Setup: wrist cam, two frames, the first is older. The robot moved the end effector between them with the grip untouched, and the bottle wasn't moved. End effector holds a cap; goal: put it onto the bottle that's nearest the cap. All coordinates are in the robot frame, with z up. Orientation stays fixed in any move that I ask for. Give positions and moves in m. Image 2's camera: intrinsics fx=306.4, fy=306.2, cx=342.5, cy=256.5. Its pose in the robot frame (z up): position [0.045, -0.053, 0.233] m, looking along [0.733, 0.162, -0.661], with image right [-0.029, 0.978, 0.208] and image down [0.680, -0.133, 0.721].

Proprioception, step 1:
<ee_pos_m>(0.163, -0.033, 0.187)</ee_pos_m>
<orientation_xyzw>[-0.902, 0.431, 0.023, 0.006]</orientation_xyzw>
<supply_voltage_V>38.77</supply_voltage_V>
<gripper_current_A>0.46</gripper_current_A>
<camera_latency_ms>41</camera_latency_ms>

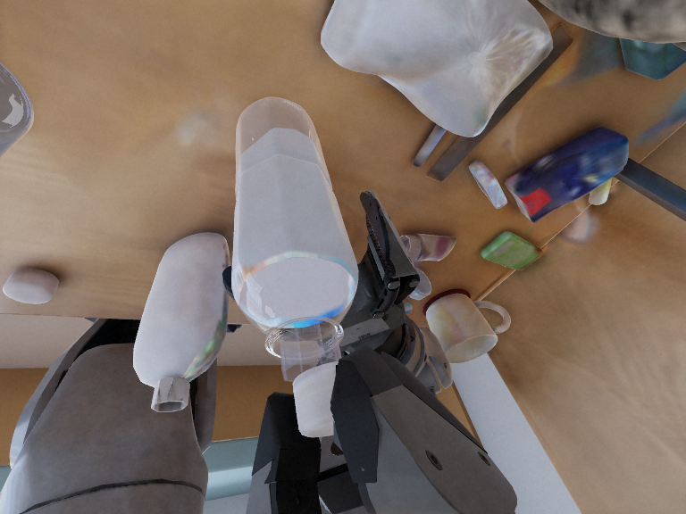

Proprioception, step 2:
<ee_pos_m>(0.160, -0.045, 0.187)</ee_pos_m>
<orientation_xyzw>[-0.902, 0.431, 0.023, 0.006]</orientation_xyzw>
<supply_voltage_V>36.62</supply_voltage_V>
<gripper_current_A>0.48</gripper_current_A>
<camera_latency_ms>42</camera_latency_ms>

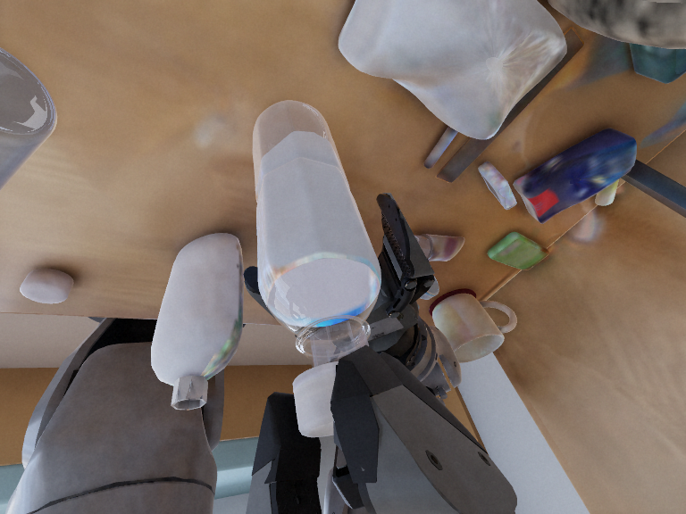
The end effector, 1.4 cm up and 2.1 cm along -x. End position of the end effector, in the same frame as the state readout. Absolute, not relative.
(0.139, -0.045, 0.201)

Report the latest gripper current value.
0.48 A

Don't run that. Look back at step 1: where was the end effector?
(0.163, -0.033, 0.187)
